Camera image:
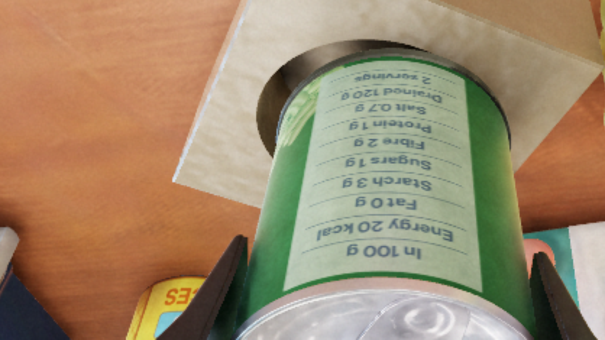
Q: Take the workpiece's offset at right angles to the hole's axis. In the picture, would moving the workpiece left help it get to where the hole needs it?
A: Yes

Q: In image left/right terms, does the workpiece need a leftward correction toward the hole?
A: Yes

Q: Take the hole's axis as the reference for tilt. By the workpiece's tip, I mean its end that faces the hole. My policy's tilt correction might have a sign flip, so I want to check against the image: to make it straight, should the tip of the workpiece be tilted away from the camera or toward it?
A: The tip should be tilted toward the camera.
